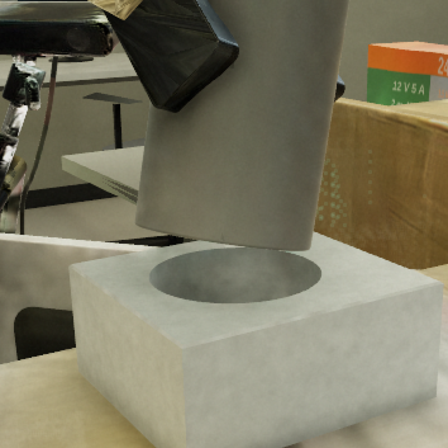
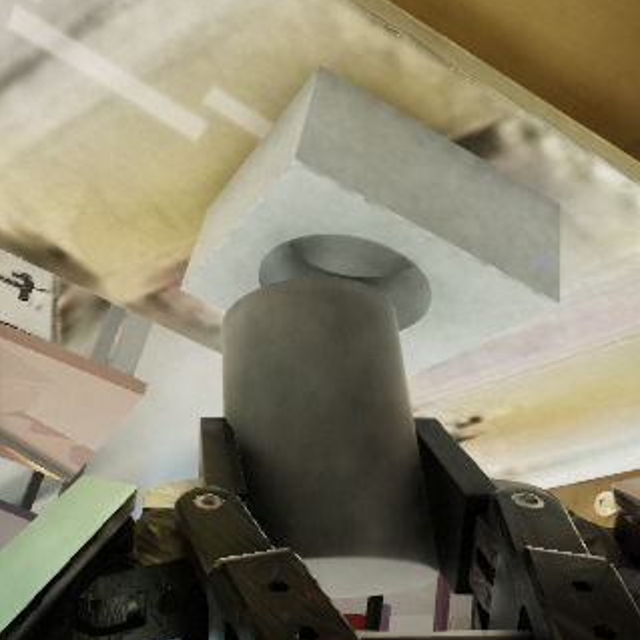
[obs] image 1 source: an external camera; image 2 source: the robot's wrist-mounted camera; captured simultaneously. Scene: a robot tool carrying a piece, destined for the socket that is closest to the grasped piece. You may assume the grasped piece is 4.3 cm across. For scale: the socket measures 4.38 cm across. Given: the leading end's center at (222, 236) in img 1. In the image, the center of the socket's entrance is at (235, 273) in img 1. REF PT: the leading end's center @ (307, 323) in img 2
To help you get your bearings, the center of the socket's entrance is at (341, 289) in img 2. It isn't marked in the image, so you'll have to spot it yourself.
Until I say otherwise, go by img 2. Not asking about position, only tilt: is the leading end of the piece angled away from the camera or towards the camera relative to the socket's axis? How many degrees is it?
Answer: towards, 1.3°
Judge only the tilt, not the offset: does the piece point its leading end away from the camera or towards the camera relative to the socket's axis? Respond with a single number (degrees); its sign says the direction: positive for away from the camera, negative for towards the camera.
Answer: -1.3
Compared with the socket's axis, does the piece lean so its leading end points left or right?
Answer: left
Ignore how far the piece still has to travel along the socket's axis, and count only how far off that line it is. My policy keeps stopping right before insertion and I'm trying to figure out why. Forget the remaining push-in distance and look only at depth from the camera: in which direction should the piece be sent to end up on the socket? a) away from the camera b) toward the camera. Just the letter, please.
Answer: b
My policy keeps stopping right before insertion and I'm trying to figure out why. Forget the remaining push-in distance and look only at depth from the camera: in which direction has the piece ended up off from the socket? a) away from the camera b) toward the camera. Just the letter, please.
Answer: a
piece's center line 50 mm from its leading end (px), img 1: (253, 25)
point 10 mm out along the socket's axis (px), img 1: (234, 234)
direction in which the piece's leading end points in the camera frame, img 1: [-0.15, 0.98, 0.15]
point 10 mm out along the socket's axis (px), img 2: (335, 322)
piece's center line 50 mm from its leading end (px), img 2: (325, 525)
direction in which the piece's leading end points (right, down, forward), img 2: [0.01, -0.85, 0.52]
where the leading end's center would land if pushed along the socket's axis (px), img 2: (315, 287)
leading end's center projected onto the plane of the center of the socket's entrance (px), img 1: (223, 281)
